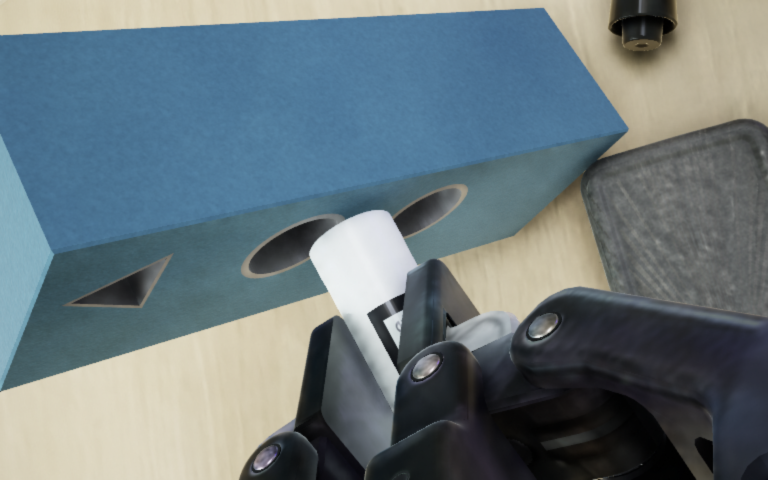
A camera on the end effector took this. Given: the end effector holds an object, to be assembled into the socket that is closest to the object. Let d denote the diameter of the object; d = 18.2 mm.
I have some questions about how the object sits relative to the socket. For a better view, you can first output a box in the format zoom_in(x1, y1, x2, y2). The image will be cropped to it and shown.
zoom_in(140, 70, 450, 380)
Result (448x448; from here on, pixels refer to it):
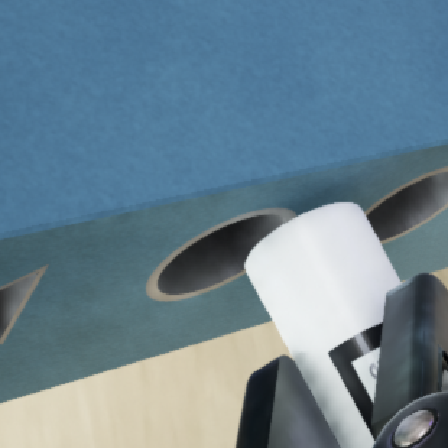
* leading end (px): (302, 237)
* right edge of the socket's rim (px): (286, 221)
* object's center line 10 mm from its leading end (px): (335, 298)
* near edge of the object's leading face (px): (293, 216)
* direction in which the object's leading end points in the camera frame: [-0.46, -0.84, 0.30]
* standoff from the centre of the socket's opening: 2.3 mm
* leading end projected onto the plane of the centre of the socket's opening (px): (294, 223)
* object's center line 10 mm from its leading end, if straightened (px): (336, 297)
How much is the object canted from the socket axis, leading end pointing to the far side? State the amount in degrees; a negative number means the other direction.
0
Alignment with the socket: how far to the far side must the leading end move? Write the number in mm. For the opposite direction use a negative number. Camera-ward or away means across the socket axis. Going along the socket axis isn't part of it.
-2.6
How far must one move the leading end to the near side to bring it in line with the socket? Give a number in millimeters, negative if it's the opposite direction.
2.6
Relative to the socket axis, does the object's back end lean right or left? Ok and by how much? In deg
1° left
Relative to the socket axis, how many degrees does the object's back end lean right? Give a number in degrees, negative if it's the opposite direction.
-1
